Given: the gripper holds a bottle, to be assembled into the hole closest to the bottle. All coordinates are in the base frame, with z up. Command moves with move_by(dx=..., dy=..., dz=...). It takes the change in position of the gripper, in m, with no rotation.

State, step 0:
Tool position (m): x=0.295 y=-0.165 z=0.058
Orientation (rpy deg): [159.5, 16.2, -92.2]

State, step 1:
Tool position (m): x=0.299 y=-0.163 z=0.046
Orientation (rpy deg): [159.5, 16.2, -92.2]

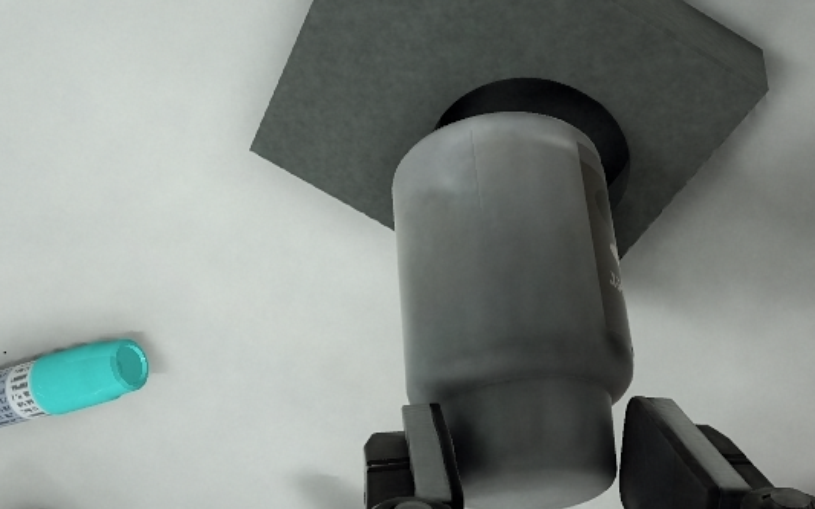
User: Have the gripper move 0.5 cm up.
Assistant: move_by(dx=0.000, dy=0.000, dz=0.005)
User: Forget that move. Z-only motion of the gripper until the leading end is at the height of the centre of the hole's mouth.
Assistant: move_by(dx=0.000, dy=0.000, dz=-0.010)
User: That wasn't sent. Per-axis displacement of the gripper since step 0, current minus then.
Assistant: x=0.004 y=0.002 z=-0.012
